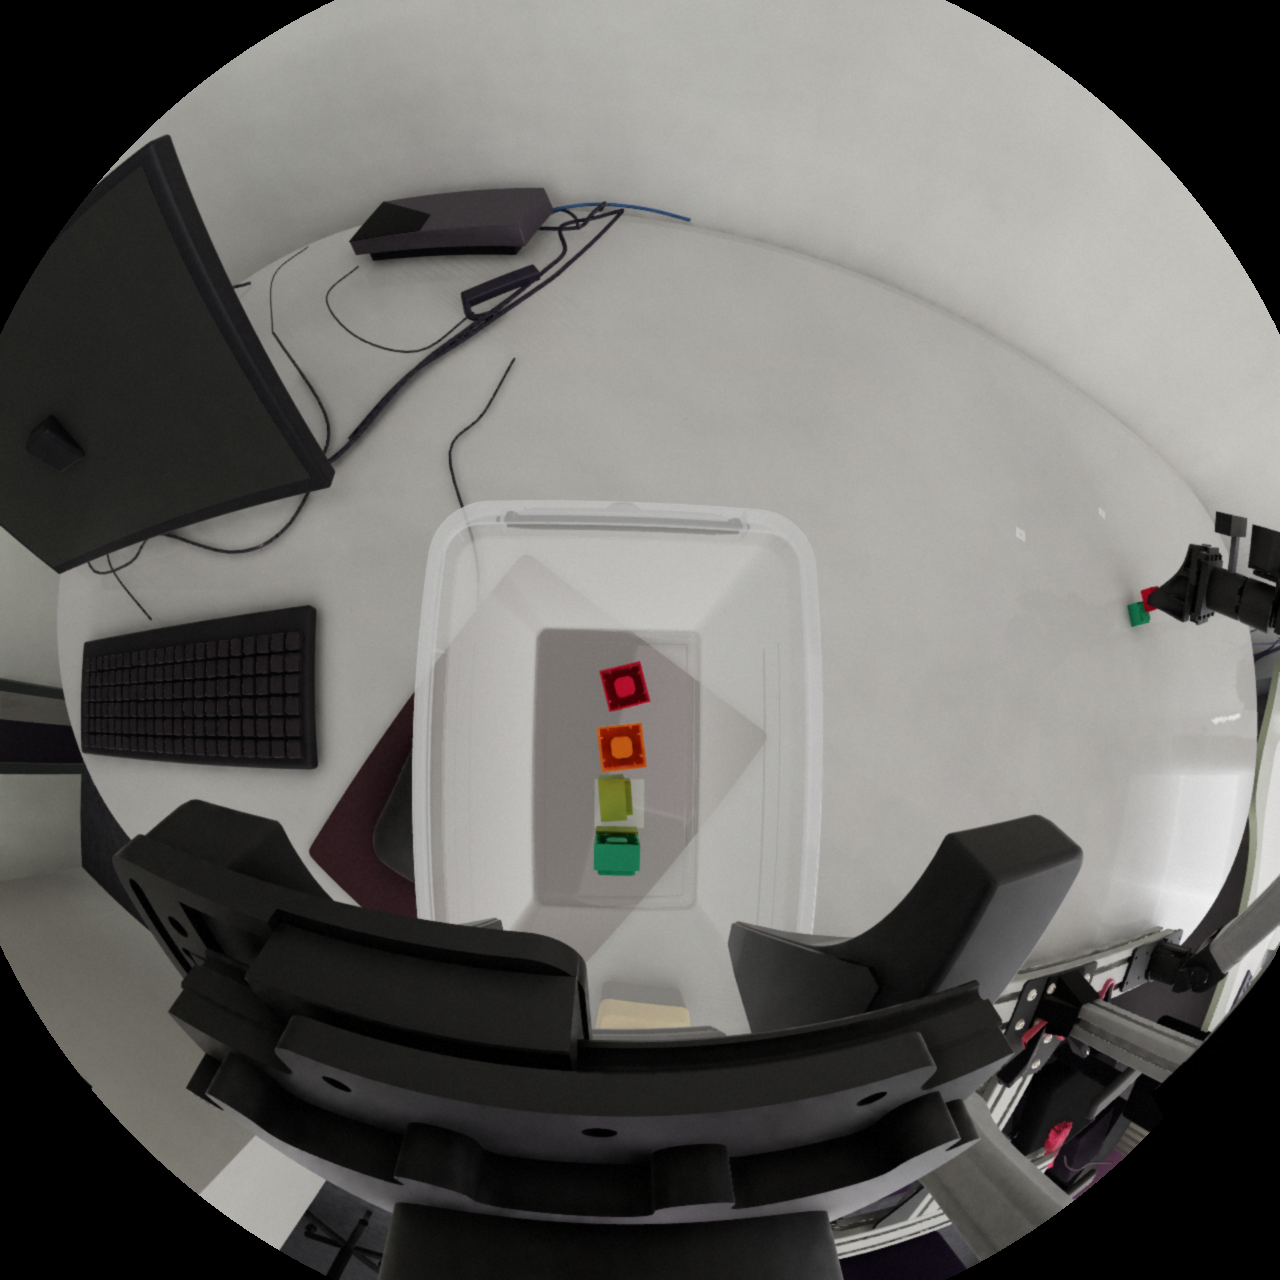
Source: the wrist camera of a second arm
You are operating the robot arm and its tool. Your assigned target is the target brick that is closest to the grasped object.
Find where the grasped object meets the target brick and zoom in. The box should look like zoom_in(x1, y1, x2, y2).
zoom_in(1110, 560, 1210, 660)
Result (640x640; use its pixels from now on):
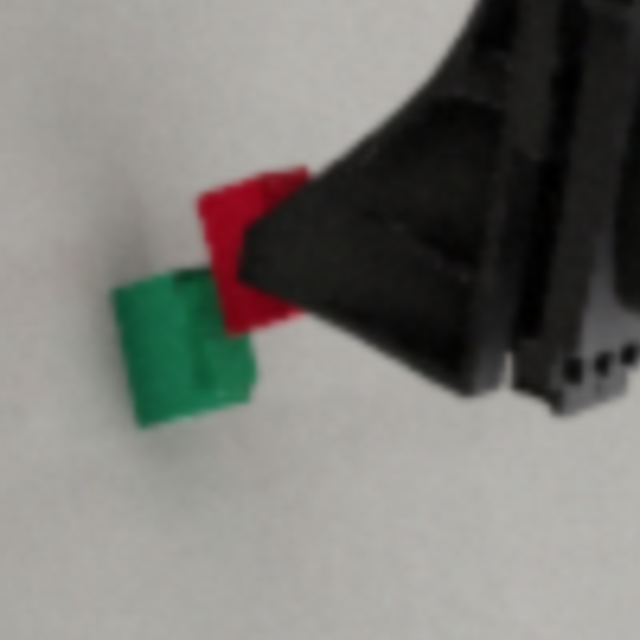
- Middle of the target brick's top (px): x=228, y=332
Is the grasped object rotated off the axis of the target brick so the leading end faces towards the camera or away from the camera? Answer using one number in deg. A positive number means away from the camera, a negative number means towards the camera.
0
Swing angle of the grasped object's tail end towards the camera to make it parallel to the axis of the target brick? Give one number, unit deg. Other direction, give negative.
0
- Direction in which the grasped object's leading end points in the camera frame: [-0.04, 0.19, 0.98]
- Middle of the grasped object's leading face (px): x=237, y=261
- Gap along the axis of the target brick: 1.5 mm
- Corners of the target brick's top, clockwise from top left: x=193, y=276, x=238, y=269, x=262, y=386, x=218, y=396
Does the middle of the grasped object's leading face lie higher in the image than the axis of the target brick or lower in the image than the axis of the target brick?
Higher
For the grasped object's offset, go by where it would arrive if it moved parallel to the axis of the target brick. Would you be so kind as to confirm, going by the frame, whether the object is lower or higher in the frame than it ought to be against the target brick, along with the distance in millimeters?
Higher, 14.4 mm
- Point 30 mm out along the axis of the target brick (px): x=328, y=303
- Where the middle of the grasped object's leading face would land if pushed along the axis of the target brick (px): x=232, y=263
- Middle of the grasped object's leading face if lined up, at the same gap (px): x=233, y=330
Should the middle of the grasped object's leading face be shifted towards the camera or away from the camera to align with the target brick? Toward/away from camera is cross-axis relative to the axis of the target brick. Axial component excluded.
Towards
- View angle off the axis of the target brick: 63°
